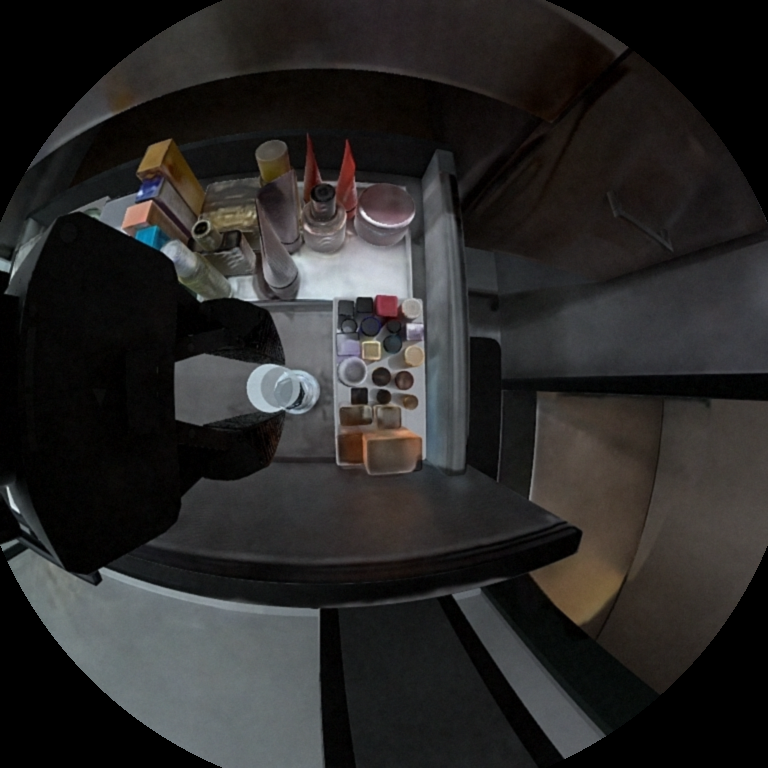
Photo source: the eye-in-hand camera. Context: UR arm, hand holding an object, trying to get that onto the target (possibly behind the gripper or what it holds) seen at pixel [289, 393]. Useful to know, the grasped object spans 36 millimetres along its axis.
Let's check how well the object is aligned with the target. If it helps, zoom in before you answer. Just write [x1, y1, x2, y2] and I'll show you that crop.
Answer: [240, 330, 340, 430]
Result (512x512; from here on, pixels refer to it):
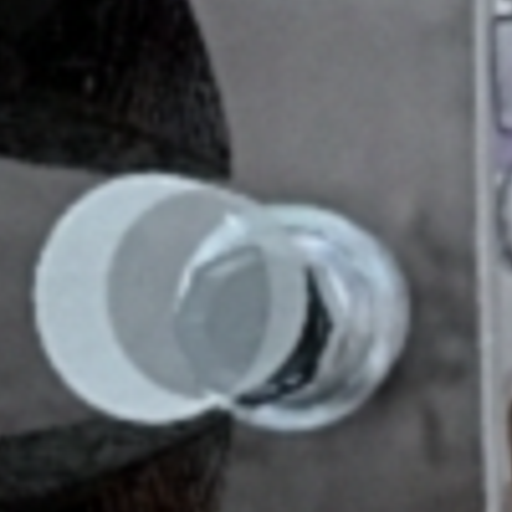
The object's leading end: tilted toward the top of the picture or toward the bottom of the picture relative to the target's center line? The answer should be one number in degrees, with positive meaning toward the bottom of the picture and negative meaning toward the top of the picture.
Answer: 0
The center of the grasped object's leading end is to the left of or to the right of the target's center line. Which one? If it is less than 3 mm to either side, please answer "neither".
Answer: left
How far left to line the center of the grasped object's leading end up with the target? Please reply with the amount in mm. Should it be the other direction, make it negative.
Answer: -5.1
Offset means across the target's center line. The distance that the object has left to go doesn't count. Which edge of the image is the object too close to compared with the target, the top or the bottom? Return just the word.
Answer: top
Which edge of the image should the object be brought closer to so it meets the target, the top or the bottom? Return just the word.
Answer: bottom
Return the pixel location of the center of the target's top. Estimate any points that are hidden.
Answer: (251, 326)
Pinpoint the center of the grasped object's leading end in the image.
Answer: (205, 294)
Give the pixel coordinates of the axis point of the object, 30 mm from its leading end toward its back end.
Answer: (159, 297)
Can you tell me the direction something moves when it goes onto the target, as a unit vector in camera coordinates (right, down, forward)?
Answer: [-0.17, -0.01, 0.99]
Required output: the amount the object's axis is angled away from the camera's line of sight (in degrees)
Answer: 12°
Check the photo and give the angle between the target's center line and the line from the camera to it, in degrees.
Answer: 9°
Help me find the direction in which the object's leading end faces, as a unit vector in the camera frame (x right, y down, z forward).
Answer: [-0.16, 0.00, 0.99]
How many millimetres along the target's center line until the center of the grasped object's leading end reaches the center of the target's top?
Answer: Hard to tell from nearly end-on: about 0 to 18 mm. A look from the side would settle it.
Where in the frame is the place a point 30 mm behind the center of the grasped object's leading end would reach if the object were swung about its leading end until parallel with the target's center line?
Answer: (161, 298)
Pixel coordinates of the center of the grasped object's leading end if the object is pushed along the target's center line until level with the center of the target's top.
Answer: (219, 292)
